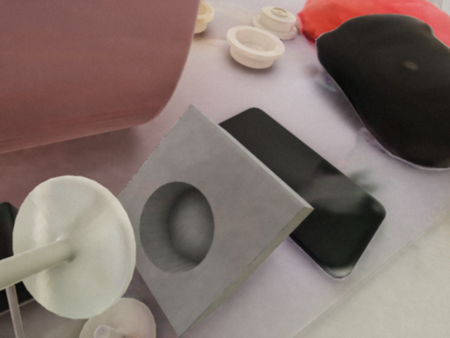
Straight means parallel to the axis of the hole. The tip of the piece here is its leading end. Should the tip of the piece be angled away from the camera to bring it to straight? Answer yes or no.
no
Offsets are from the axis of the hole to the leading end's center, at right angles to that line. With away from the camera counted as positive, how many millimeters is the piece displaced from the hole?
1.9 mm
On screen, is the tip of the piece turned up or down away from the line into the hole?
up
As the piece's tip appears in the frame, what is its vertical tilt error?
Tip tilted up
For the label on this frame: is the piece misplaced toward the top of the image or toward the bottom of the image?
Bottom
